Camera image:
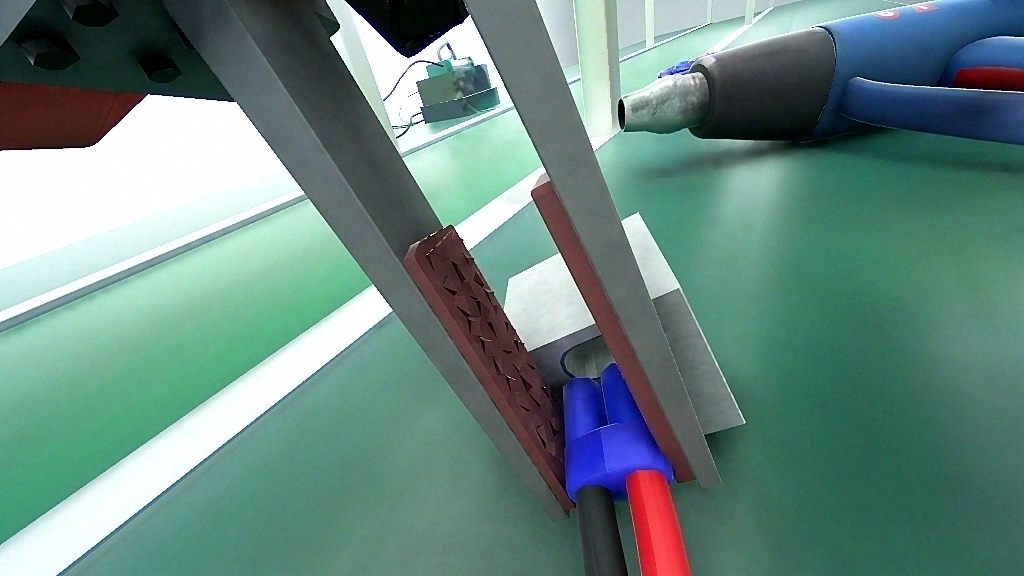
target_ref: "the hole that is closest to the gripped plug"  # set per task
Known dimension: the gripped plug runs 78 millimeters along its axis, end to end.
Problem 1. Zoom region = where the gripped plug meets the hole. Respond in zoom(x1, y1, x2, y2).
zoom(430, 226, 780, 576)
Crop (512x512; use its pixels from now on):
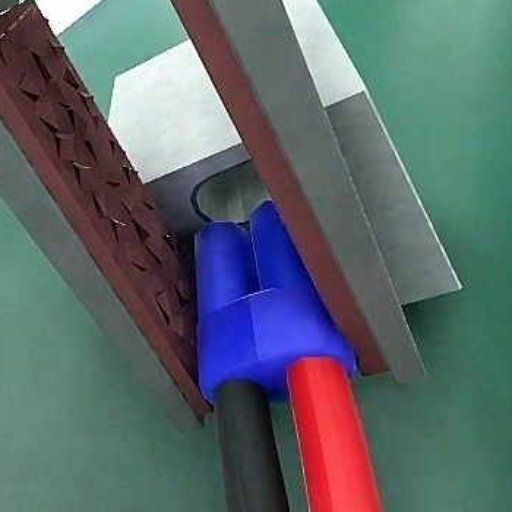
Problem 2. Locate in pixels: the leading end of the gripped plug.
[249, 228]
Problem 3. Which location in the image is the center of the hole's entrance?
[260, 188]
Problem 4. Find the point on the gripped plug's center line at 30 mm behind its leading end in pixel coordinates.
[285, 436]
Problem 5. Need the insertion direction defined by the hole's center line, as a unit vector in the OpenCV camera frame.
[0.08, -0.54, 0.84]
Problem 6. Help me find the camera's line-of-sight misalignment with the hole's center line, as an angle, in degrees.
44°
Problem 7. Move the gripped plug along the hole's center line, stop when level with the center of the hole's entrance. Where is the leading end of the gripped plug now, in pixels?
[248, 222]
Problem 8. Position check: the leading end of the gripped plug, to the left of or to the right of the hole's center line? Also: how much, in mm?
Left, 2.6 mm
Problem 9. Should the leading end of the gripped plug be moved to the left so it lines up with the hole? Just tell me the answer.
No
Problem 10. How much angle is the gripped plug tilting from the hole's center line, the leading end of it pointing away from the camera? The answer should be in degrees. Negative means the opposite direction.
+3
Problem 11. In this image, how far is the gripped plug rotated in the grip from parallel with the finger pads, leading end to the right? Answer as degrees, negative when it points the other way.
+1
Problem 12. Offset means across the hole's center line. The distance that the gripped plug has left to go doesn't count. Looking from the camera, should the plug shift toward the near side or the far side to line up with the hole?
Near side
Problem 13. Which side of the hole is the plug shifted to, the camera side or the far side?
The far side, 6.6 mm.
